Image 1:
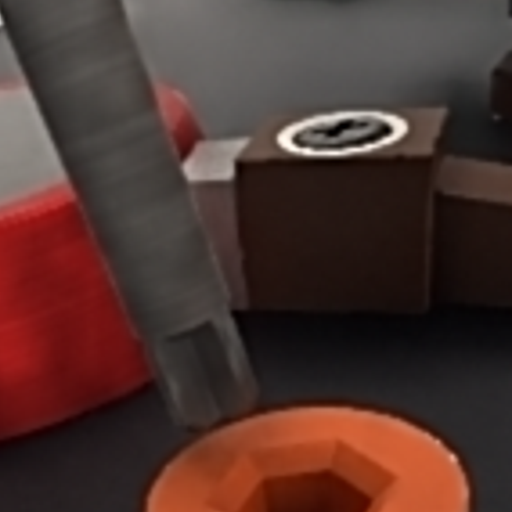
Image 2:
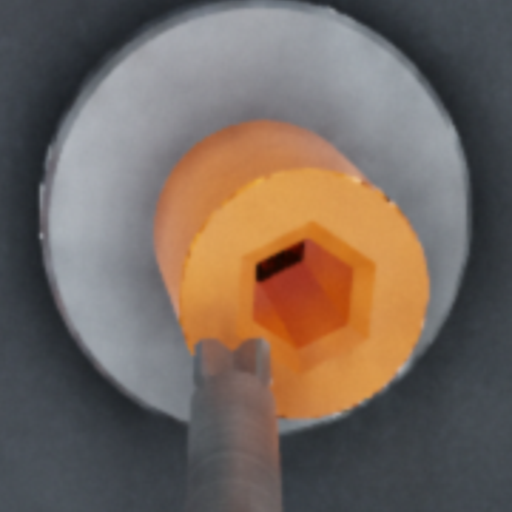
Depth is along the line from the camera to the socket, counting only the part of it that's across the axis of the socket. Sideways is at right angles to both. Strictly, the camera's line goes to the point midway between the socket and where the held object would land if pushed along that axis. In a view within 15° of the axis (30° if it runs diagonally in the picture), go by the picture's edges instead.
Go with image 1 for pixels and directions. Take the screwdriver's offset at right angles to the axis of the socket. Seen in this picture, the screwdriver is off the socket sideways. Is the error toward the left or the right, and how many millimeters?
Toward the left, 6 mm

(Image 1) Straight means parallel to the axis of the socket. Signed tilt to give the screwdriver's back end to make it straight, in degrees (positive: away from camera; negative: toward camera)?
-7°

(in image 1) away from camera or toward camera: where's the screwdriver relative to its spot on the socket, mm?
away from camera, 8 mm

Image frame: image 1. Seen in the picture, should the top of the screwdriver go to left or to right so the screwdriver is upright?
right

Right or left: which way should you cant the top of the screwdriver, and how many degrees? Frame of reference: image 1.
Right, 12 degrees
